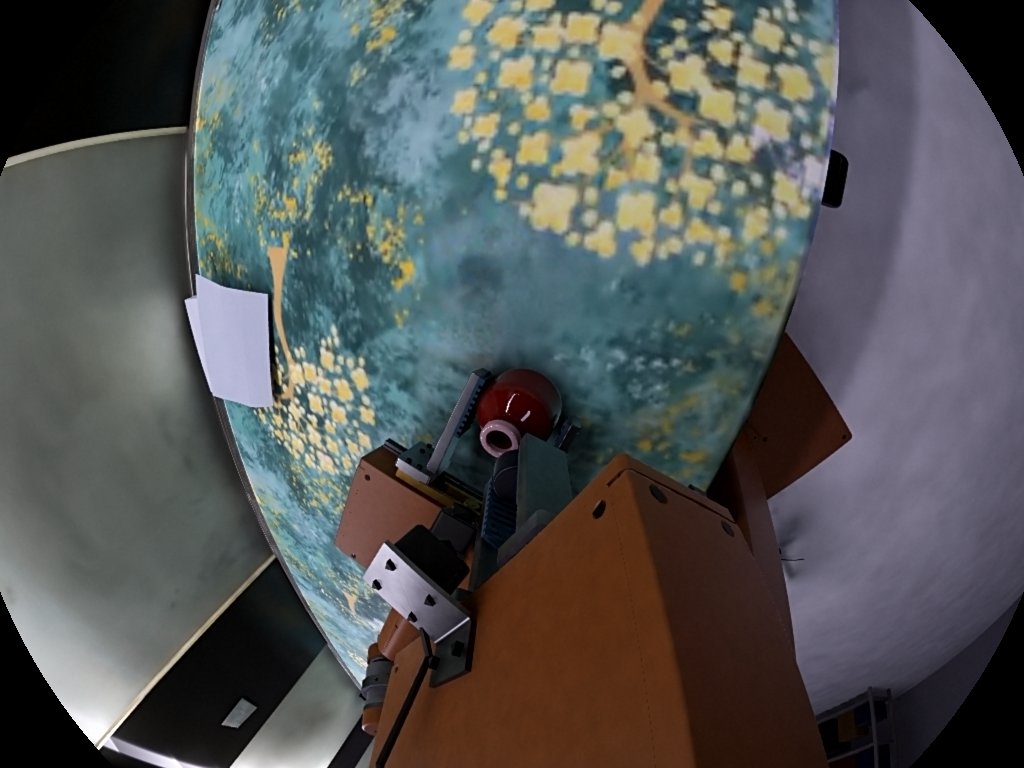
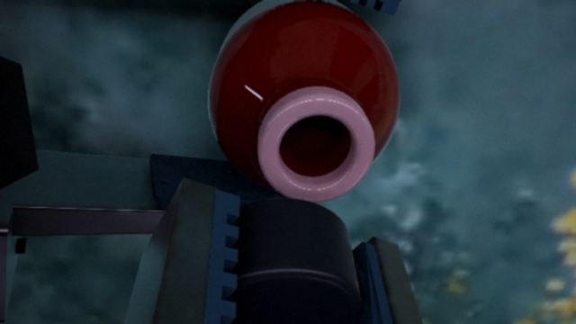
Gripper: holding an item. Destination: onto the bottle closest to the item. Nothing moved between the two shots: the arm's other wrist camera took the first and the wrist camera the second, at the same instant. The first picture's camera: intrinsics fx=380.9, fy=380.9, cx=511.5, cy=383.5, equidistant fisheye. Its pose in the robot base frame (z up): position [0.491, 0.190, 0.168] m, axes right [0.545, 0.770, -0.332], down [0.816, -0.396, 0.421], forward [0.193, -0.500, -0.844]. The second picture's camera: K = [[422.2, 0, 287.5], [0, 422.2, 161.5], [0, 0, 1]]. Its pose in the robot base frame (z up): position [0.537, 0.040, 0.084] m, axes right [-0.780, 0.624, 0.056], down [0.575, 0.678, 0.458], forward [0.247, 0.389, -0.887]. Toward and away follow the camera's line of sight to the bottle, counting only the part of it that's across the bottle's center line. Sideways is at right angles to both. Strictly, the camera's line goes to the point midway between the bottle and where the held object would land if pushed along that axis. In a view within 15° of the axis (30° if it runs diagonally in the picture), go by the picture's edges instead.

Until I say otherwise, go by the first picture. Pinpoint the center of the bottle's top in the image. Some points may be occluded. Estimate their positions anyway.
[498, 442]
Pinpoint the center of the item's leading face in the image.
[519, 468]
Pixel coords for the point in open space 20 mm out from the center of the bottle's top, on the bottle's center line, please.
[483, 464]
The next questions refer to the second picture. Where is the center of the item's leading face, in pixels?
[278, 245]
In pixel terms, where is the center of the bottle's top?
[316, 153]
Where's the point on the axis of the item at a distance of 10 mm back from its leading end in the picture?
[281, 295]
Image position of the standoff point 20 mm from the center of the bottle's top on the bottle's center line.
[333, 216]
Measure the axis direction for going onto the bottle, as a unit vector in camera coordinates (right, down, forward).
[-0.06, -0.46, 0.89]
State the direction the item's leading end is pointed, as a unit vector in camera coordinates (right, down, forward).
[-0.07, -0.67, 0.74]
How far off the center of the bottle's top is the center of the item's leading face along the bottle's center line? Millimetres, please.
7.5 mm
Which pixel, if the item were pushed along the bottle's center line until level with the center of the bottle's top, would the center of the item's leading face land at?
[277, 222]
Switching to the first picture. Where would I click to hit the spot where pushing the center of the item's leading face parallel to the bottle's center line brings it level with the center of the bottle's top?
[524, 460]
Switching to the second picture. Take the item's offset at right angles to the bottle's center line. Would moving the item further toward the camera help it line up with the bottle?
Yes
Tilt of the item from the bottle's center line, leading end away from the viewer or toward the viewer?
toward
